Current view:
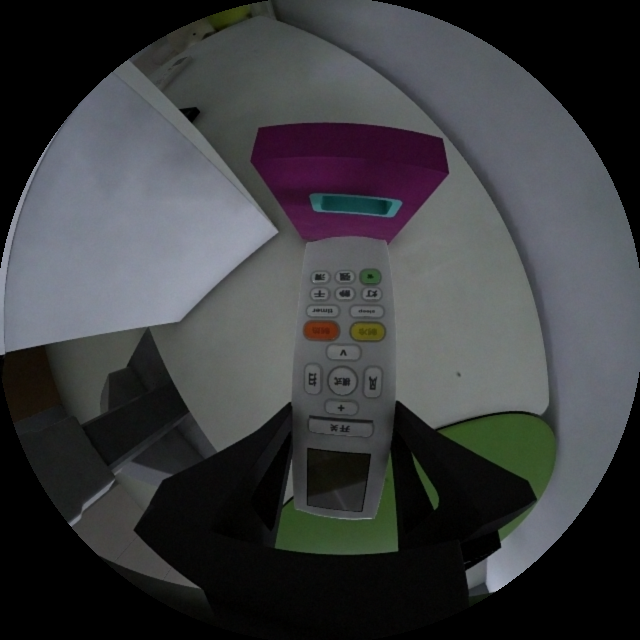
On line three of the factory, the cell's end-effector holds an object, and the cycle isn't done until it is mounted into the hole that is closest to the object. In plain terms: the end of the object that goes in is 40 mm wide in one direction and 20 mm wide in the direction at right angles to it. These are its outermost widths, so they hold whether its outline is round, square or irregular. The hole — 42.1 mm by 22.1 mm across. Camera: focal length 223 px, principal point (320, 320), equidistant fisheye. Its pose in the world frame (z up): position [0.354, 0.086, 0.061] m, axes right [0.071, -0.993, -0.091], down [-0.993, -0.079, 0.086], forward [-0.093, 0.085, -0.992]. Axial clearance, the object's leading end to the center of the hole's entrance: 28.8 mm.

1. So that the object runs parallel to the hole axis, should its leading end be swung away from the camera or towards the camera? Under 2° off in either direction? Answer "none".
towards

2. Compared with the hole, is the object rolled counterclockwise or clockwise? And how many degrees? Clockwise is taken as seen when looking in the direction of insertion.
7° counterclockwise

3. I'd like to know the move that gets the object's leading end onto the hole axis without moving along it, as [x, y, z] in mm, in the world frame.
[0.0, -3.7, -16.5]

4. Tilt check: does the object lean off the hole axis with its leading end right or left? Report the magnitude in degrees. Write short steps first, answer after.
Leading end at (347, 242)
50 mm back along its center line: (346, 344)
If it were straight, that would be at (340, 342)
The difference has a component of 6.1 px right
At about 2.06 px/mm, that's 6.1 / 2.06 = 3.0 mm
Its tail end leans asin(3.0 / 50) = 3° that way, so its leading end points left
Final answer: 3° left

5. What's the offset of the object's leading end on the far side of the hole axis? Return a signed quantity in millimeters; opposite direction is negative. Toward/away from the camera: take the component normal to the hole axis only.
-16.6

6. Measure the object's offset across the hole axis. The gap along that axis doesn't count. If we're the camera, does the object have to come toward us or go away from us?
away from us

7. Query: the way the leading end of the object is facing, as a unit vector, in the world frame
[0.99, 0.05, -0.14]

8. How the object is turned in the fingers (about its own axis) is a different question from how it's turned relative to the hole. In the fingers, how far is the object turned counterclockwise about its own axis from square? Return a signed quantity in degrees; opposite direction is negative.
+8

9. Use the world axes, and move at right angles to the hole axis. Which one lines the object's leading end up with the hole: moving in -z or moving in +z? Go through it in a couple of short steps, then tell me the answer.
Move right ≈ 3.3 mm, along [0.00, -1.00, 0.03]
Move away from the camera ≈ 16.6 mm, along [0.00, -0.03, -1.00]
z: 3.3 × 0.03 + 16.6 × -1.0 = -16.5 mm
Final answer: -z

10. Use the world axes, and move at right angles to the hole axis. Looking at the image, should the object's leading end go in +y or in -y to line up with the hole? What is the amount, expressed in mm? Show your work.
Move right ≈ 3.3 mm, along [0.00, -1.00, 0.03]
Move away from the camera ≈ 16.6 mm, along [0.00, -0.03, -1.00]
y: 3.3 × -1.0 + 16.6 × -0.03 = -3.8 mm
Final answer: 3.8 mm -y

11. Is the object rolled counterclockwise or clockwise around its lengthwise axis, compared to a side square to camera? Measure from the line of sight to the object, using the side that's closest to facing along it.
counterclockwise

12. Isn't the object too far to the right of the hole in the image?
No

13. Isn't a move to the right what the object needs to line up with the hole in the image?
Yes

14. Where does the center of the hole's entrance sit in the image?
(355, 205)

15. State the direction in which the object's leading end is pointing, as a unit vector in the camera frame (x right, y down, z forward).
[0.03, -1.00, 0.06]

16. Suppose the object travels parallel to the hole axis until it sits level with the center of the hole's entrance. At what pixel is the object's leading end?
(349, 192)
